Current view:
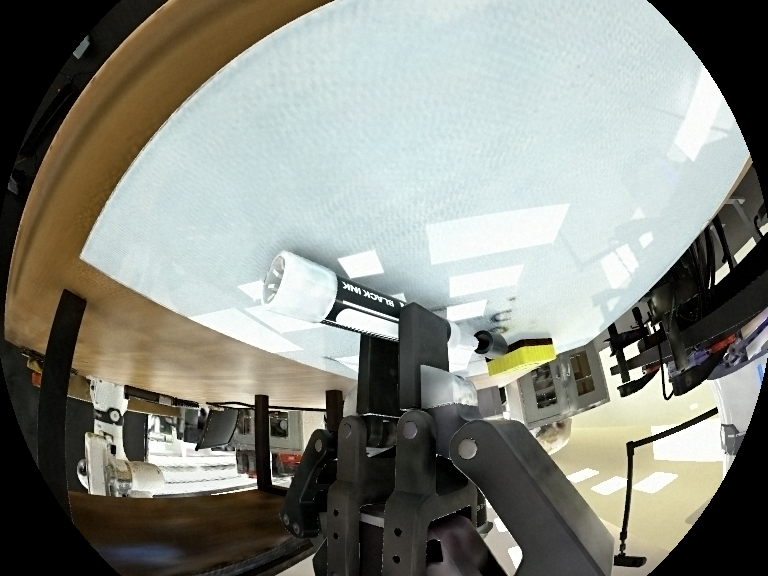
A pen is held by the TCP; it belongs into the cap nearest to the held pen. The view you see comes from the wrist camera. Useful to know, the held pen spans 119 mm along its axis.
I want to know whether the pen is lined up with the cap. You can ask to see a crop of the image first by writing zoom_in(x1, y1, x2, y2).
zoom_in(430, 310, 530, 410)
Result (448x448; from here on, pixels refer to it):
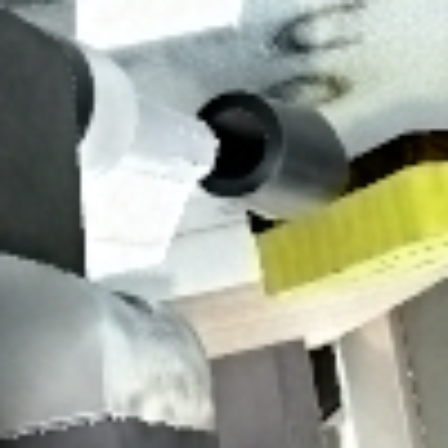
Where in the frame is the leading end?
(187, 151)
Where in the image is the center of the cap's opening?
(232, 144)
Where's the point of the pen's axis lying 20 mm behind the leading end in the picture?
(113, 129)
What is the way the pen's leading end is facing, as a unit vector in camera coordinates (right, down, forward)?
[0.70, 0.30, 0.65]
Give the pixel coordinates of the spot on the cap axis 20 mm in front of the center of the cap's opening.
(170, 123)
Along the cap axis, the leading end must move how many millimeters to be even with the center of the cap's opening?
12.5 mm
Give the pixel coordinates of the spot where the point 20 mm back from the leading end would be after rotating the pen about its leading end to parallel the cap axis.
(115, 129)
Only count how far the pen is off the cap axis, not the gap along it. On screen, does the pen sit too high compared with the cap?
No
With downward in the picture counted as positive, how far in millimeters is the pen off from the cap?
+2.7 mm
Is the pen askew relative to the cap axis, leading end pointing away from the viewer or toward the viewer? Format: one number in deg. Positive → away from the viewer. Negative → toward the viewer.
-1
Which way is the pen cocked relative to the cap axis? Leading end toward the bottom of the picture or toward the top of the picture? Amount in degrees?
0°
